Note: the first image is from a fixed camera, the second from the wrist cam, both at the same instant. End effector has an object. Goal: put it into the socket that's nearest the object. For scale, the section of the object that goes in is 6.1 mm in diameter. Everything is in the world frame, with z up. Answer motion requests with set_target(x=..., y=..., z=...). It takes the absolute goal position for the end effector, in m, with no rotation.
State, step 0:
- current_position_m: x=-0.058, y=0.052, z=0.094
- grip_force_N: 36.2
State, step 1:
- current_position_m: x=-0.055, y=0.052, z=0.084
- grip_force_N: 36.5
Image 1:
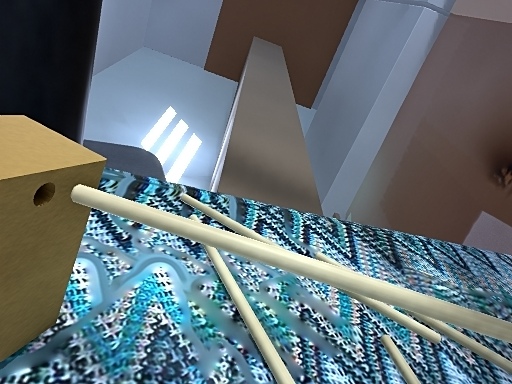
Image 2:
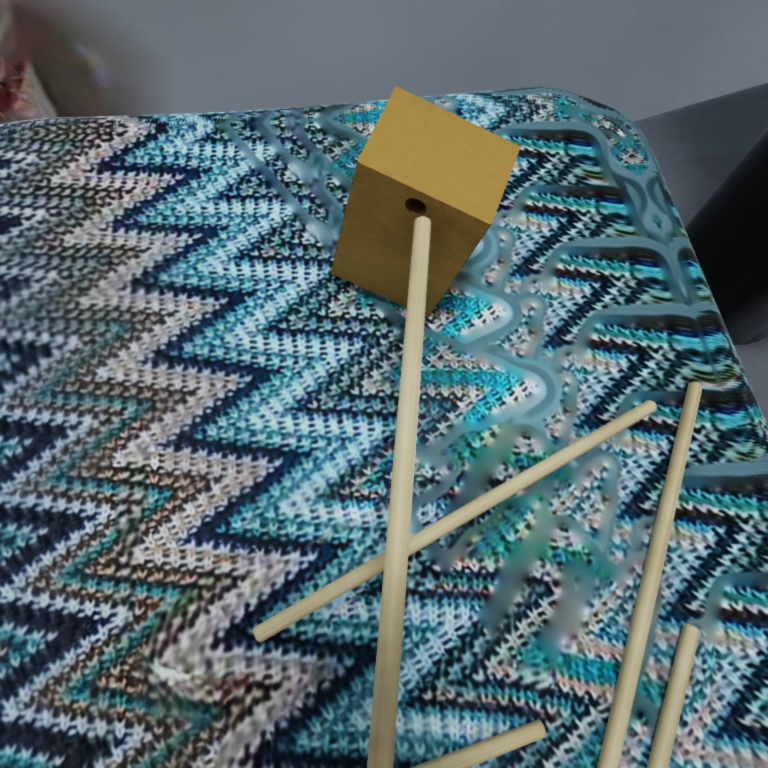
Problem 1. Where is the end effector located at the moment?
x=-0.055, y=0.052, z=0.084
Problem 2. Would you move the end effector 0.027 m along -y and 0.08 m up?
set_target(x=-0.055, y=0.025, z=0.164)
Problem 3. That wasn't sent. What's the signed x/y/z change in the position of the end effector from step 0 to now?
x=0.003, y=0.000, z=-0.010
